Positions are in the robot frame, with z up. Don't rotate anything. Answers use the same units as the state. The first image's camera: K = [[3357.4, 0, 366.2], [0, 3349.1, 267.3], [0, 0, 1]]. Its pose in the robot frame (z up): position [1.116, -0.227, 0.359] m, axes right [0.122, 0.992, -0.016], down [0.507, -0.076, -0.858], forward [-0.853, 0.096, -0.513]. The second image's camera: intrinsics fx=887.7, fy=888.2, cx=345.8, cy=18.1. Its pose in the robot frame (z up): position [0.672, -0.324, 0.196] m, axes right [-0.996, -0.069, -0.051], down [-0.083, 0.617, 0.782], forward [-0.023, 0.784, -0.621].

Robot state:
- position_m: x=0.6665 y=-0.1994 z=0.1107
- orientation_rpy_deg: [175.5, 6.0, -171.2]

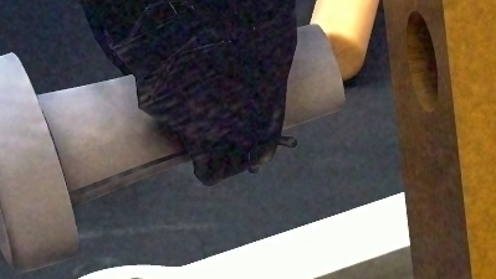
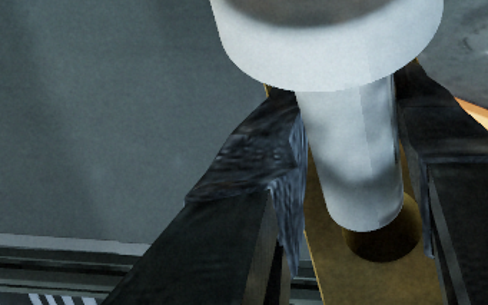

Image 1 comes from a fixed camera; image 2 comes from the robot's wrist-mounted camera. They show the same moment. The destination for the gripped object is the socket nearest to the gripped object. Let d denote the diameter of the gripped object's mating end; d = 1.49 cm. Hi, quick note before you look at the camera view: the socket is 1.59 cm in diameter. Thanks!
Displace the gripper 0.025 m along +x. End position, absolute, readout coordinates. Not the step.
x=0.6915 y=-0.1994 z=0.1107
